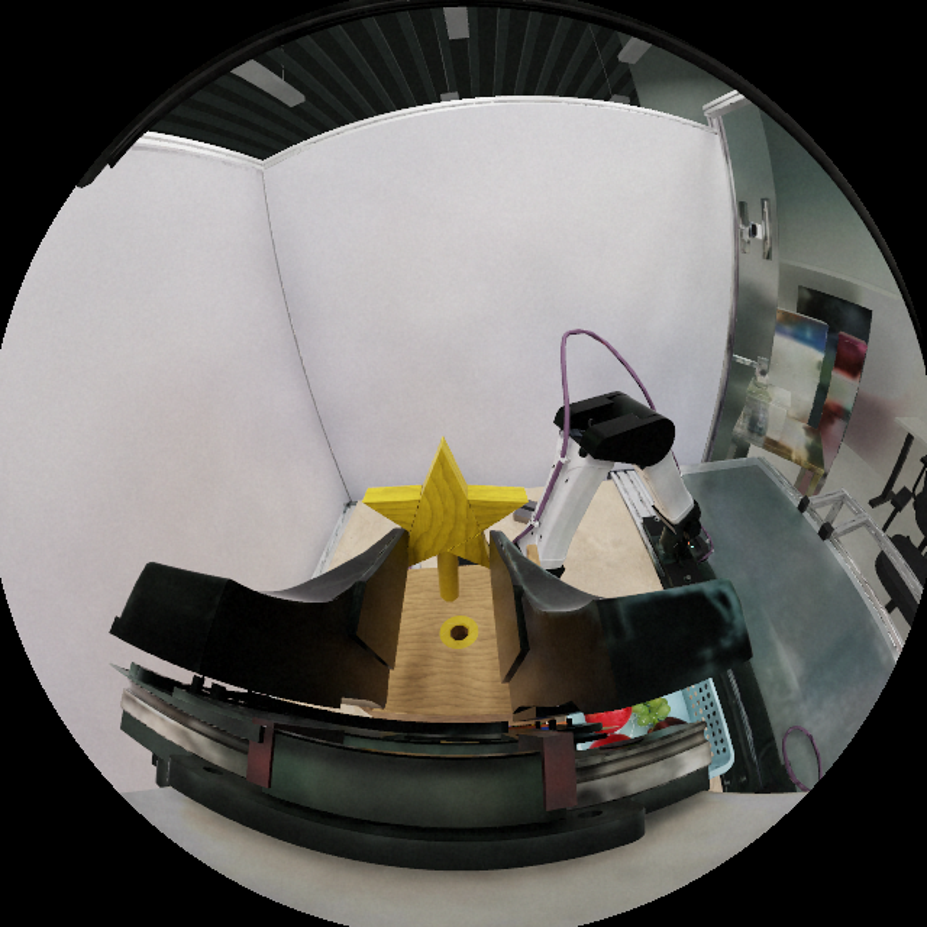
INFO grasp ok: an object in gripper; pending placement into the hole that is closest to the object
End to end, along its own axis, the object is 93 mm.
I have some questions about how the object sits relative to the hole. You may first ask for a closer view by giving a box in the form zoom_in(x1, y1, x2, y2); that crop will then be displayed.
zoom_in(380, 510, 530, 660)
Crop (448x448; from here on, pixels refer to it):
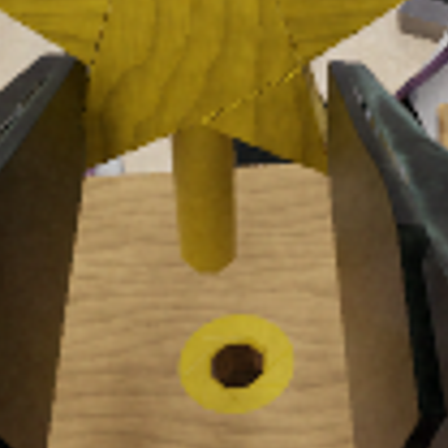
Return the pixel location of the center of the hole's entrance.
(236, 363)
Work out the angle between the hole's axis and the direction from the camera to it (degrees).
29 degrees
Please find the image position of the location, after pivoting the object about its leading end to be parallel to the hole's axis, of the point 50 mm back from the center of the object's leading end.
(154, 69)
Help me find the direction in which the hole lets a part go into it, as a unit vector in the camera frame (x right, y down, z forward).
[0.13, 0.83, 0.54]
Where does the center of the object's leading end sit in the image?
(209, 258)
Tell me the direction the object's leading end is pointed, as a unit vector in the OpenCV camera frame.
[0.01, 0.87, 0.49]
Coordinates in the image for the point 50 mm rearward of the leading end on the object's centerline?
(197, 54)
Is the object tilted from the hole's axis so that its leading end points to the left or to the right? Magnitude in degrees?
left, 8 degrees
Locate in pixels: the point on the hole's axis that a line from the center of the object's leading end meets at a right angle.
(209, 278)
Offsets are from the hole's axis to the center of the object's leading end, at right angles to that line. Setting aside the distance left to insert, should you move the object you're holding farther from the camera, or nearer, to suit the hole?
Nearer
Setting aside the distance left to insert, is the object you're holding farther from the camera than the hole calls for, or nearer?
Farther
